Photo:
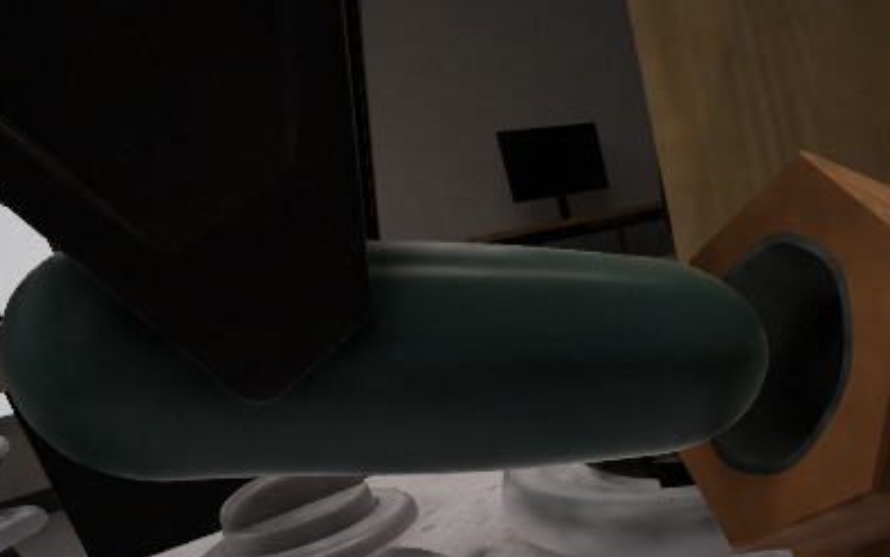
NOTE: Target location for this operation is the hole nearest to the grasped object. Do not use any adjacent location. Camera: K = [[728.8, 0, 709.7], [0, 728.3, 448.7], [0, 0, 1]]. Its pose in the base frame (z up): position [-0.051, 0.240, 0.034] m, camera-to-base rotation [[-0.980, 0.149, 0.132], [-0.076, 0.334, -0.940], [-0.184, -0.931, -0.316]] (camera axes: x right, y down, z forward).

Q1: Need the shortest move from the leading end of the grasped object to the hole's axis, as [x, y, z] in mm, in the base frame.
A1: [-0.1, -0.1, 0.2]
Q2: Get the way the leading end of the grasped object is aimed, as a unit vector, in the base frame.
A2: [-0.83, -0.50, -0.25]
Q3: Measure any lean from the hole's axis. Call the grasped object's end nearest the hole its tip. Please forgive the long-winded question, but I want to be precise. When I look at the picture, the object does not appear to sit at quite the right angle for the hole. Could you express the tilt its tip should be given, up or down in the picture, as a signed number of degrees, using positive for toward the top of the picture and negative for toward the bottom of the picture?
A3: -9°
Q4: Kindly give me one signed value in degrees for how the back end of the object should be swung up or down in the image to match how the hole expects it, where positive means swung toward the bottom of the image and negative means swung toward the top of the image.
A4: -9°
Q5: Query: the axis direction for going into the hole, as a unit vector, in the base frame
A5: [-0.71, -0.58, -0.40]
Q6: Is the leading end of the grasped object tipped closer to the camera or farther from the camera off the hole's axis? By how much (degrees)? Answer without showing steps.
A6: Closer, 7 degrees
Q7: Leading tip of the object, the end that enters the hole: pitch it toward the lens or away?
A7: Away
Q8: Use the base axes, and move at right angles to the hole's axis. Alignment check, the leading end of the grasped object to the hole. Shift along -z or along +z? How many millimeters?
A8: +z, 0.2 mm
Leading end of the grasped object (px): [758, 355]
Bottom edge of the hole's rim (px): [742, 463]
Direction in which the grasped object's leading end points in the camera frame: [0.90, -0.06, 0.44]
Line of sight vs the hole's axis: 52 degrees
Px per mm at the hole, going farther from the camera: 4.8
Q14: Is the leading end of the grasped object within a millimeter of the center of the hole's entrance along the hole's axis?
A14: Yes
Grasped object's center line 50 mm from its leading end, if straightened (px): [315, 270]
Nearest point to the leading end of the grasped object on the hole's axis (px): [758, 354]
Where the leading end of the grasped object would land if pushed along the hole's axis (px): [763, 356]
